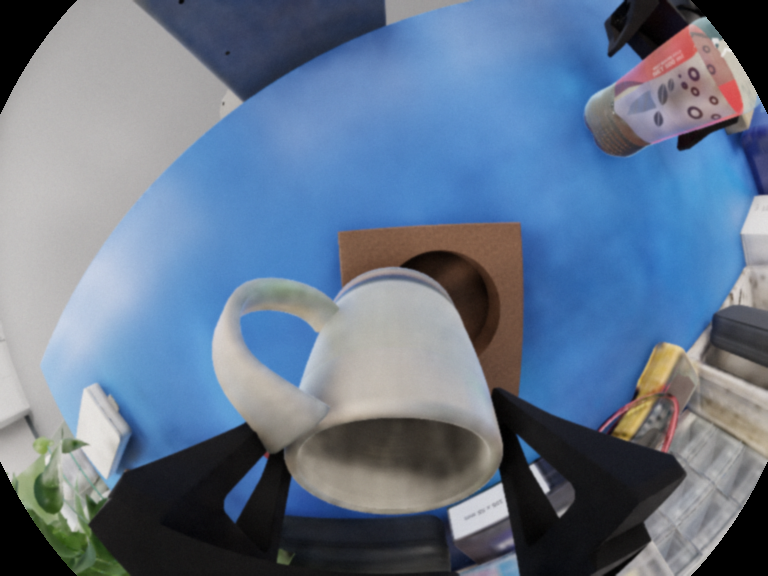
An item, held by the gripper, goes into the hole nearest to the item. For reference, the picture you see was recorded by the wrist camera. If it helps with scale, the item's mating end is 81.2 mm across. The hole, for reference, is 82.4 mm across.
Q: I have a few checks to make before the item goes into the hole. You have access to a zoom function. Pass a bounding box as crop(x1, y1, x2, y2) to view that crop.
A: crop(200, 220, 540, 560)
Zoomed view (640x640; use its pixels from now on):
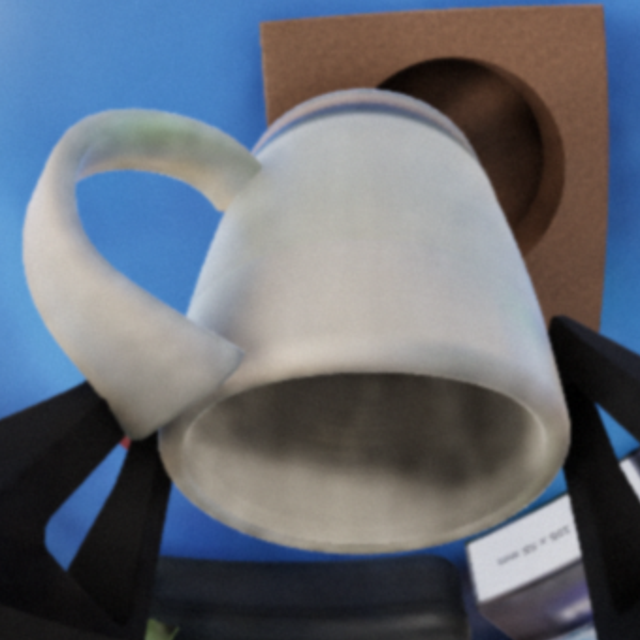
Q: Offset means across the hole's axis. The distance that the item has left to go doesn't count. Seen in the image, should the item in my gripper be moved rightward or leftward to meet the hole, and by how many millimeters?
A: Rightward, 32.0 mm
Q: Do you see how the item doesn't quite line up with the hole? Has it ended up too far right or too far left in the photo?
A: It's ended up too far left.
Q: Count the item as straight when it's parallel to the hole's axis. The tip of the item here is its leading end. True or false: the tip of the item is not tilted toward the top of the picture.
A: False
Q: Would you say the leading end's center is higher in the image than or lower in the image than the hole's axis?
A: lower
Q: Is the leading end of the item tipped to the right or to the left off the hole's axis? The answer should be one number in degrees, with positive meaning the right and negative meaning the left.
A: -2
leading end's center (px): [362, 207]
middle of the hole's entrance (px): [454, 176]
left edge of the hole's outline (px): [336, 175]
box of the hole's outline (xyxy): [337, 57, 565, 284]
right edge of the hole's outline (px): [565, 174]
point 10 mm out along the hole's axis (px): [459, 182]
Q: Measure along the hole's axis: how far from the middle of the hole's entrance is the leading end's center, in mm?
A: Unclear from nearly end-on: probably 8 to 28 mm. A side view would settle it.
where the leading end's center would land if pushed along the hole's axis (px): [363, 197]
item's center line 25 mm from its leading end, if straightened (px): [362, 230]
